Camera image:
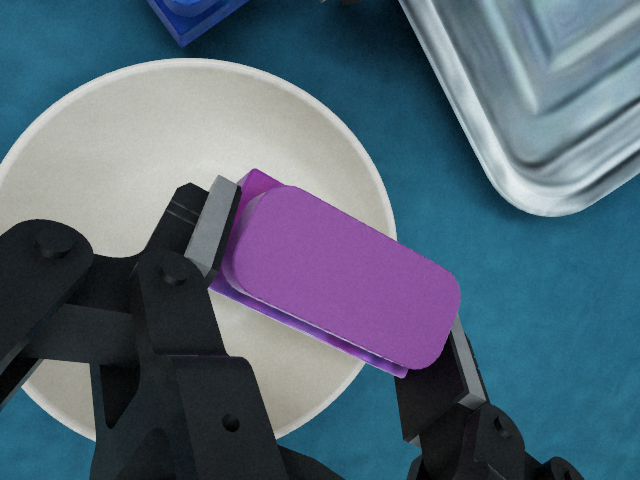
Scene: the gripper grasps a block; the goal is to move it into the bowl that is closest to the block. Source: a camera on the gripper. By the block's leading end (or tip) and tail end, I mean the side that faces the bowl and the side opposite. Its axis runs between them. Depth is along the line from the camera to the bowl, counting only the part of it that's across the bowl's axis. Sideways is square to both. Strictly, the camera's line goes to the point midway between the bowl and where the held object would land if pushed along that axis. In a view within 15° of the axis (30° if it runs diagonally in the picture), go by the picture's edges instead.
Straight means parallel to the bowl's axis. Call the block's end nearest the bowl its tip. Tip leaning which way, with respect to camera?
Away from the camera.
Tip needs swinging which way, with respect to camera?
Toward the camera.
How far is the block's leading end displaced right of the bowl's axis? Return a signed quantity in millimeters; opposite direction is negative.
+25.3
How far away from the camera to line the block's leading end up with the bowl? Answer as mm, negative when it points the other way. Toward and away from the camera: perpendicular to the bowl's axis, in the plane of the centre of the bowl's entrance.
-13.1
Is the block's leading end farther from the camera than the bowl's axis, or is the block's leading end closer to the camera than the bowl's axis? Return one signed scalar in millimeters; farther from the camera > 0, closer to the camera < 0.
+13.1
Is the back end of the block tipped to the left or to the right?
right
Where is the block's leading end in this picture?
(306, 277)
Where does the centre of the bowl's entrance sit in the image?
(206, 273)
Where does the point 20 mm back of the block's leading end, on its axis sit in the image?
(332, 279)
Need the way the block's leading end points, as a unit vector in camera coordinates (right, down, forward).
[-0.36, 0.04, 0.93]
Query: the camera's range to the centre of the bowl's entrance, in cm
15.1 cm
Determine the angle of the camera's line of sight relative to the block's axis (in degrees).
19.6
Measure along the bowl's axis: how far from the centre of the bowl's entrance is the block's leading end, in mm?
Hard to tell when looking along the axis: roughly 0 to 12 mm. A side view would settle it.
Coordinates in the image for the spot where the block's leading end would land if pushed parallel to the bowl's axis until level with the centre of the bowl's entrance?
(302, 272)
